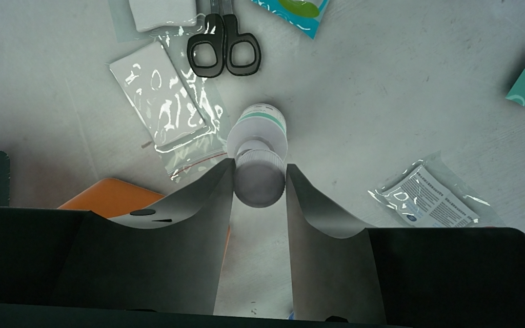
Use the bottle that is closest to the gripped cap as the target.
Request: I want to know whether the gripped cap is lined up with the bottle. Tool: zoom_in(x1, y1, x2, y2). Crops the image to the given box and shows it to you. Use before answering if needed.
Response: zoom_in(210, 110, 310, 210)
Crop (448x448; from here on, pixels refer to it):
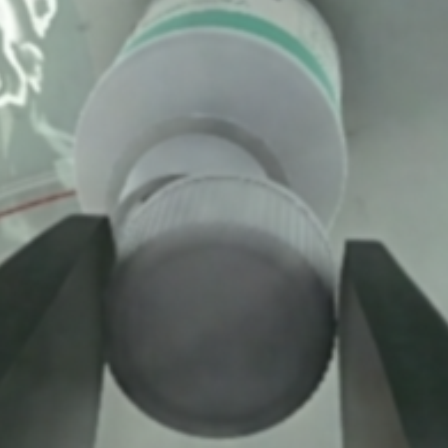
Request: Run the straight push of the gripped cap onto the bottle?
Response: No. Tilt the gripped cap's rear end 3 deg away from the viewer, pivoting on its leading end. Move the gripped cap 5.6 mm to the left and 3.2 mm away from the viewer. Then push it straight on.
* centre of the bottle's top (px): (187, 252)
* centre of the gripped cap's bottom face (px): (225, 275)
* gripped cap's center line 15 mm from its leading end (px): (218, 319)
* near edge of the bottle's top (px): (203, 175)
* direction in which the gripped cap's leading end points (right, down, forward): [0.04, -0.32, 0.95]
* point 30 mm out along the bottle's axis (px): (162, 348)
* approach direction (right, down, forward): [0.06, -0.37, 0.93]
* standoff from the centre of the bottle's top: 12.4 mm
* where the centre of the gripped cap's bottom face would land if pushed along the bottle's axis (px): (231, 239)
